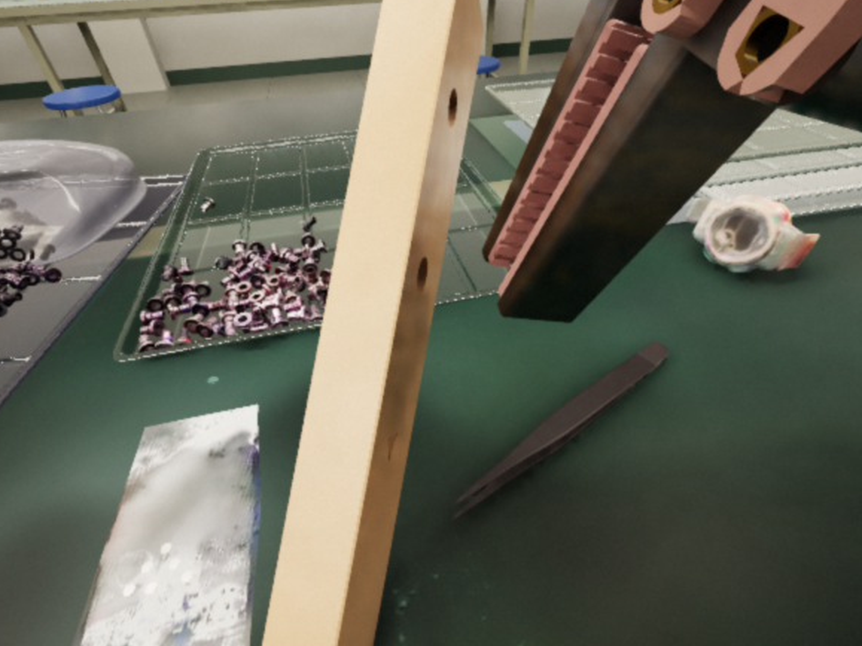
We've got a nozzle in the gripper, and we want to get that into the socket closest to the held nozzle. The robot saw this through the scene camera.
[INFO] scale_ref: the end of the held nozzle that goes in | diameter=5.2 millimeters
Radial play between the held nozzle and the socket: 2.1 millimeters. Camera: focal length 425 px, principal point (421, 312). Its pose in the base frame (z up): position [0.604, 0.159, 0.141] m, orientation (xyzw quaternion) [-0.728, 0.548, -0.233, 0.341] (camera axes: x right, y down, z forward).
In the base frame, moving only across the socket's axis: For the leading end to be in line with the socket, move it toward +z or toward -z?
+z
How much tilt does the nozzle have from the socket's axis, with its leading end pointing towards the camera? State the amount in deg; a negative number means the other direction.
1.9
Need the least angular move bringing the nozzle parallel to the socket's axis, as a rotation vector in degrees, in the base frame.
[-1, 0, -1]
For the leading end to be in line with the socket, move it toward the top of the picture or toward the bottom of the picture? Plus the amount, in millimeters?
Down, 4.1 mm
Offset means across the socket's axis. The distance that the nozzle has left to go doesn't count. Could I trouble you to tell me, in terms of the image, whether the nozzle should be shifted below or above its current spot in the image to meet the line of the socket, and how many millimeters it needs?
Below, 4.1 mm
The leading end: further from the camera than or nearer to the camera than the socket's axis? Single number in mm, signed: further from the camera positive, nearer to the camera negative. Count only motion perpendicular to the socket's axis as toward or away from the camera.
8.1
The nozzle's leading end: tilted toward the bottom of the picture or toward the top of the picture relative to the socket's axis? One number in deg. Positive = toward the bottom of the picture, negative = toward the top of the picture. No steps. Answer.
-0.4
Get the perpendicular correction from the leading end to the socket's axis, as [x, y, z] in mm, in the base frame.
[-9.0, 0.0, 1.5]
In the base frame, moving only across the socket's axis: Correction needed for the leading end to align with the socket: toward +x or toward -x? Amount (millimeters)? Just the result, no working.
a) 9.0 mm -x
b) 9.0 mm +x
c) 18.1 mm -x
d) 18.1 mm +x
a
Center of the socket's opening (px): (422, 274)
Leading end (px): (508, 271)
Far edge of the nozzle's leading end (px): (508, 271)
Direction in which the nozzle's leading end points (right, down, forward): [-0.96, -0.17, 0.21]
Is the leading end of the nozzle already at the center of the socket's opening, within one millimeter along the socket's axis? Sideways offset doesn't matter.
No
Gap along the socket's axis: 20.7 mm
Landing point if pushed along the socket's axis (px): (432, 260)
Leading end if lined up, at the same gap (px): (503, 287)
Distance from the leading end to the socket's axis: 9.1 mm
